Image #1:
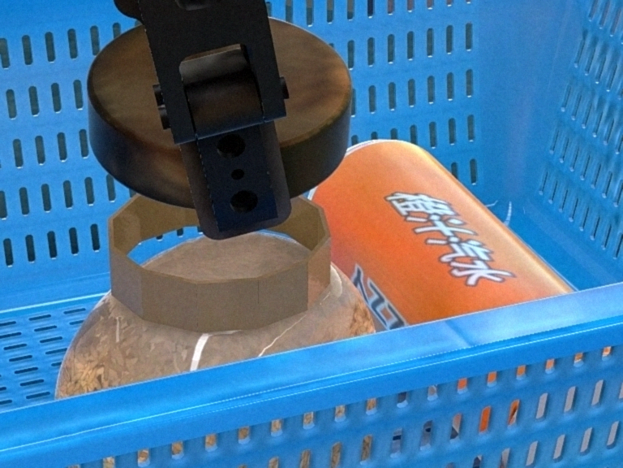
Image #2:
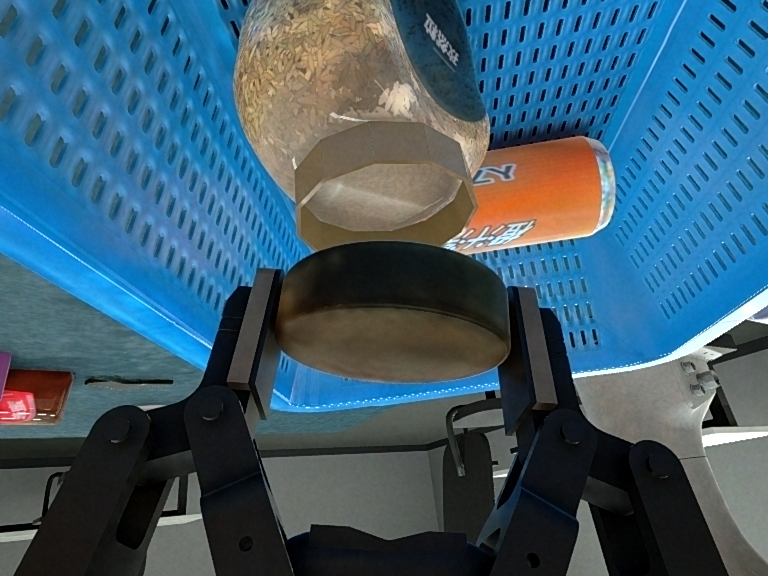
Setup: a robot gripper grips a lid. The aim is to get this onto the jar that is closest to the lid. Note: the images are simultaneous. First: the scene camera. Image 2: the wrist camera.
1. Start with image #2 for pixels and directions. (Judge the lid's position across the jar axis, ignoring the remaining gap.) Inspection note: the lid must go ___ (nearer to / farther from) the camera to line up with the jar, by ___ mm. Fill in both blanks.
Nearer to, 0.6 mm

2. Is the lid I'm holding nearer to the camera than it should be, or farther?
It's farther than it should be.

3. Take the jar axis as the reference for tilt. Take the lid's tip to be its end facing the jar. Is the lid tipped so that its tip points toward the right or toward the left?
Its tip points toward the right.

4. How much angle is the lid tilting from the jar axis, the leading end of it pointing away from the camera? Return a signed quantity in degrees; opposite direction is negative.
1

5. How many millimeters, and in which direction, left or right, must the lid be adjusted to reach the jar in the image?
0.7 mm, right

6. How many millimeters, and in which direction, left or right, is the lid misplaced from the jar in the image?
0.7 mm, left

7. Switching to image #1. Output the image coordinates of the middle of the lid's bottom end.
(219, 135)

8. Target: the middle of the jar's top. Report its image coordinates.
(218, 227)

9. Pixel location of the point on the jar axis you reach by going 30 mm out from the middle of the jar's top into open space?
(216, 122)

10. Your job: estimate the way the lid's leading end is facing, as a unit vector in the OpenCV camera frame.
[-0.04, 0.79, 0.61]

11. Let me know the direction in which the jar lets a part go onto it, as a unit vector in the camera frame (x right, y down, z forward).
[-0.01, 0.88, 0.48]

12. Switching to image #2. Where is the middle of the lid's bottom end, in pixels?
(394, 297)

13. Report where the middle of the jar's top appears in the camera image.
(386, 221)

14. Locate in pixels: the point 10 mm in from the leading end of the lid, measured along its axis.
(392, 328)

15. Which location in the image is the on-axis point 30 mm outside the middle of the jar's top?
(397, 306)

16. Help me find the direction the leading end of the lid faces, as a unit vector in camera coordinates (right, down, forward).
[0.06, -0.89, 0.44]

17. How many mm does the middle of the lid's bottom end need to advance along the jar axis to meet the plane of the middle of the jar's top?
26.8 mm

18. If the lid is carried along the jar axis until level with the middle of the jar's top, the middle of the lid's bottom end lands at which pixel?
(384, 222)

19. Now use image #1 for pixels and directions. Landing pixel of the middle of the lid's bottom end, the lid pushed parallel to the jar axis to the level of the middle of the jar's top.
(221, 228)

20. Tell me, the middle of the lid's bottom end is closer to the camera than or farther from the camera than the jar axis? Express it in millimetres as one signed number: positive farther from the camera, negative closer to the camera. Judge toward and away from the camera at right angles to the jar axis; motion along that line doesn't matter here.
-0.5

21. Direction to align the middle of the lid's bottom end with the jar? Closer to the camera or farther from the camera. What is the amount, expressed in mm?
0.5 mm farther
